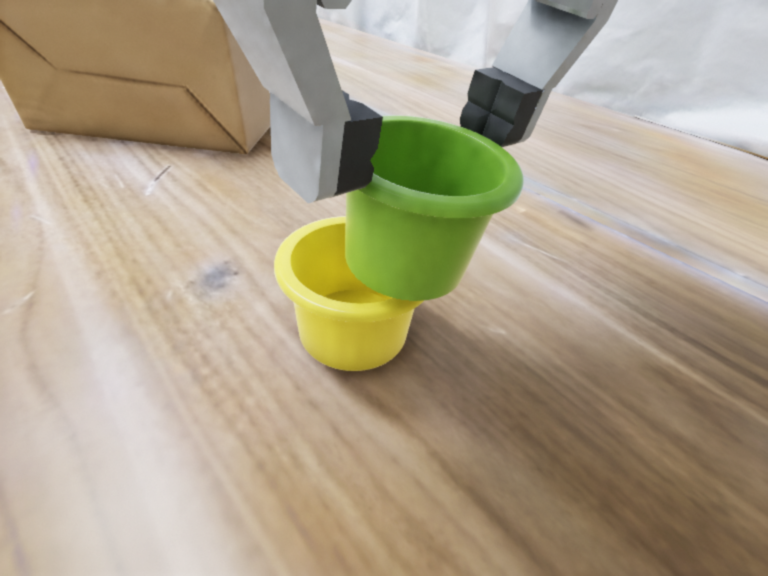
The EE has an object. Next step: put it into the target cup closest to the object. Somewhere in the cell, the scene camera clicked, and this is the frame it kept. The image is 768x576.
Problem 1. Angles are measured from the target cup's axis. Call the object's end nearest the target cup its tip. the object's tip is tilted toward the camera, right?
no
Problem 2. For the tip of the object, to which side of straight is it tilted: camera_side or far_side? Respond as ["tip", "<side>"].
["tip", "far_side"]
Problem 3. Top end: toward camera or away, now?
toward
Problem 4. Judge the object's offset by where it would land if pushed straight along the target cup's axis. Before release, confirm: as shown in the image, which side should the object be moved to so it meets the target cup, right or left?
Left
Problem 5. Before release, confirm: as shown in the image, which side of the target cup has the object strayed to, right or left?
Right
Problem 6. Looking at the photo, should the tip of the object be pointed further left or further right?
It should be pointed further right.
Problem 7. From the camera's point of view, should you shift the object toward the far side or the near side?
The far side
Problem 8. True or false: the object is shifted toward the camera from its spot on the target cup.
True
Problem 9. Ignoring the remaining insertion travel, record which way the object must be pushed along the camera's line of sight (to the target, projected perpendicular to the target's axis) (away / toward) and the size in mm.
Away, 3.4 mm
